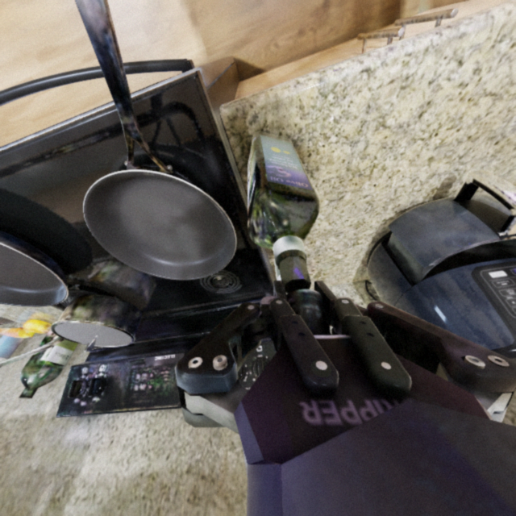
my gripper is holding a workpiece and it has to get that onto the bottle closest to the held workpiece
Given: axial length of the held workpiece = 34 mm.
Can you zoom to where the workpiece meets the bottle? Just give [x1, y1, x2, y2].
[240, 250, 340, 350]
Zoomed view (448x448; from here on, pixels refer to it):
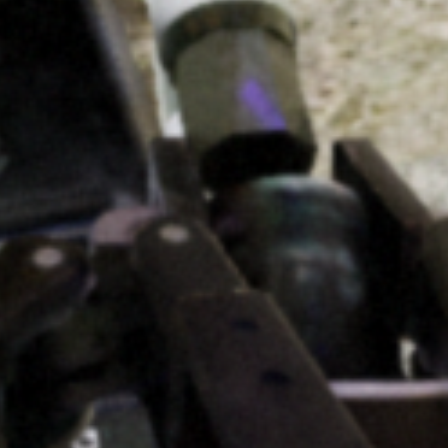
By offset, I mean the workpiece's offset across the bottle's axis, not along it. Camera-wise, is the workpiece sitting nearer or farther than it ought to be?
nearer
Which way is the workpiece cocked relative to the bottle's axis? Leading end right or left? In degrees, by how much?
Right, 2°
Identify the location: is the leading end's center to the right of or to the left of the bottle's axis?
Right
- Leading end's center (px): (276, 222)
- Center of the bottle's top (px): (252, 167)
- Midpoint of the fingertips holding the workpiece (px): (258, 181)
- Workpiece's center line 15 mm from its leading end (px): (290, 301)
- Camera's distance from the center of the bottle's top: 17.0 cm
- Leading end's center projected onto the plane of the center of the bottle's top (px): (262, 157)
